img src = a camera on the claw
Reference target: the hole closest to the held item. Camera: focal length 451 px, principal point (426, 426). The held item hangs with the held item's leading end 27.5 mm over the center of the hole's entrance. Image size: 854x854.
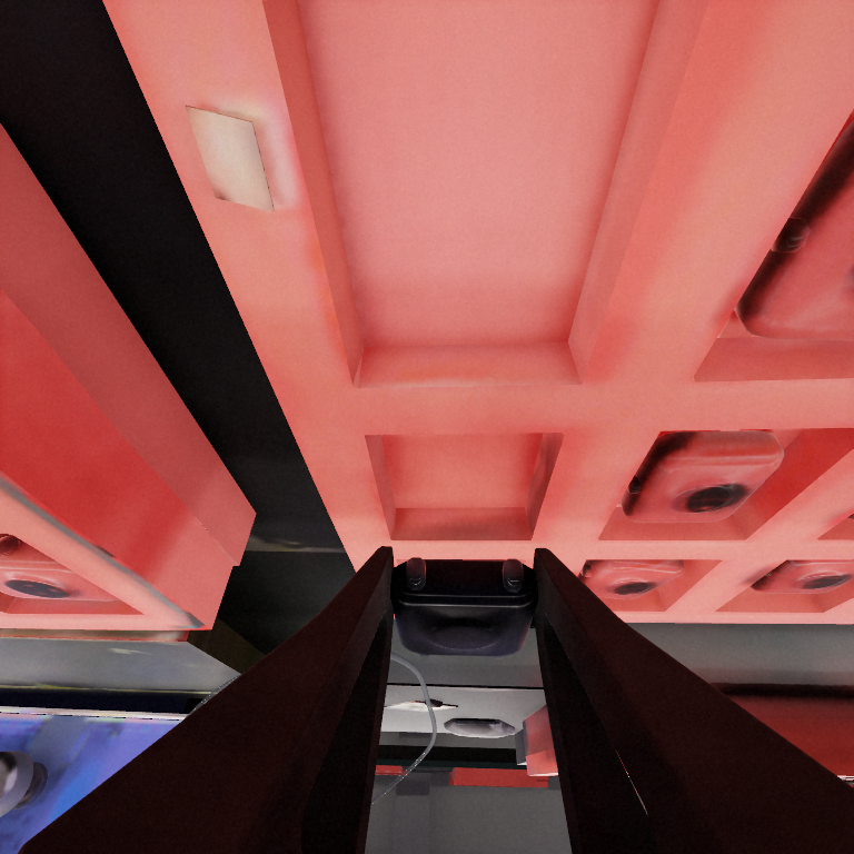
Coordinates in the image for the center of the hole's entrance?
(461, 496)

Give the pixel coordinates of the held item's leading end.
(462, 596)

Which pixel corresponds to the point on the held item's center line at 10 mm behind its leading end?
(462, 636)

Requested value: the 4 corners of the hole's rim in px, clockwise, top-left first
(362, 433), (565, 431), (531, 541), (390, 540)

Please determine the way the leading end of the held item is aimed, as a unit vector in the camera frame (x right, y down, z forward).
[0.04, -0.72, 0.70]

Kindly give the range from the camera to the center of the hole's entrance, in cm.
13.3 cm

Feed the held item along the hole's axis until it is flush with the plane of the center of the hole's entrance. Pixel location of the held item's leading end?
(459, 502)

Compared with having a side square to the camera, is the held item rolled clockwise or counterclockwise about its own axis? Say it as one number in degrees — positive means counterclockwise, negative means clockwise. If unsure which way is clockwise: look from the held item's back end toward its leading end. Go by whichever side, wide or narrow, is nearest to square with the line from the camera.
-1.4

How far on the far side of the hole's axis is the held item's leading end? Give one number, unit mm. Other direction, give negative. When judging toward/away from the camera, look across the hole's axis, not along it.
4

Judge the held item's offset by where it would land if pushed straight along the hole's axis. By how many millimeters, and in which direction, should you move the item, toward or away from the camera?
4 mm toward the camera

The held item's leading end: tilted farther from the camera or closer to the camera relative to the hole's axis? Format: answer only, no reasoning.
farther

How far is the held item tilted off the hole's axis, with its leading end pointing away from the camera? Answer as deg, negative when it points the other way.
5.6
